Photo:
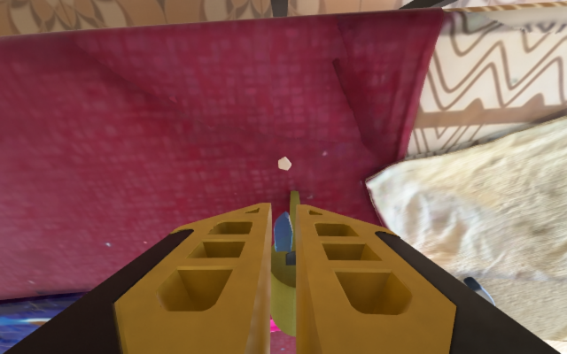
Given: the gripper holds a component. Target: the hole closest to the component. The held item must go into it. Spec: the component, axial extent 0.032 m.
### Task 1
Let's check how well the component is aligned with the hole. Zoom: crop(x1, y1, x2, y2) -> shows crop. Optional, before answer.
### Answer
crop(240, 180, 340, 280)
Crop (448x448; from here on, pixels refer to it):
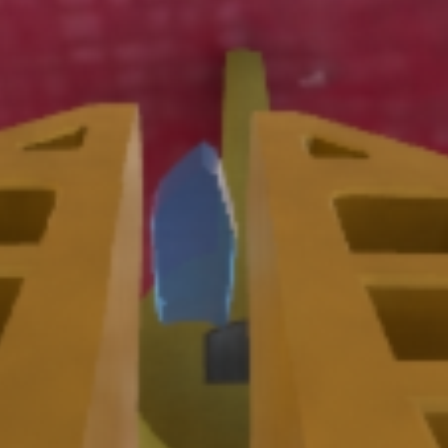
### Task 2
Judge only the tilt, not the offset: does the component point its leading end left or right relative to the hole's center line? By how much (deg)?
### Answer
left, 1 deg
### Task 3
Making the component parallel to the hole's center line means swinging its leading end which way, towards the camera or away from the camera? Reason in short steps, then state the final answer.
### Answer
If it were straight, the component would be seen about 42° from end-on
It's seen about 24° from end-on
Its back end leans 42 - 24 = 18° towards the camera, so its leading end points away from the camera
Answer: towards
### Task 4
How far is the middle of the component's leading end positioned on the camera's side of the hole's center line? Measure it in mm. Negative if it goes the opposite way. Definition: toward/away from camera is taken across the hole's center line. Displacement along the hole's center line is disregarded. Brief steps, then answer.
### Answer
Leading end at (194, 312), hole at (265, 349)
Gap along the axis ≈ 5.5 mm
Pushed straight in, it lands at (194, 345)
Its miss has a component of 0.1 px away from the camera
Scale that way ≈ 7.03 px/mm
Offset = 0.1 / 7.03 = 0.0 mm
Answer: 0.0
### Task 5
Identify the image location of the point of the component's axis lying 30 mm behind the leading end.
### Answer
(196, 169)
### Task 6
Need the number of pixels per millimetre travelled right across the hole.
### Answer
8.5
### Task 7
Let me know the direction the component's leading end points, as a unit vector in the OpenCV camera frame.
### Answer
[-0.01, 0.70, 0.71]
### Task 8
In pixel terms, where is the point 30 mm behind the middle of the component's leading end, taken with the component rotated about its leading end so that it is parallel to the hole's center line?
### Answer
(194, 98)
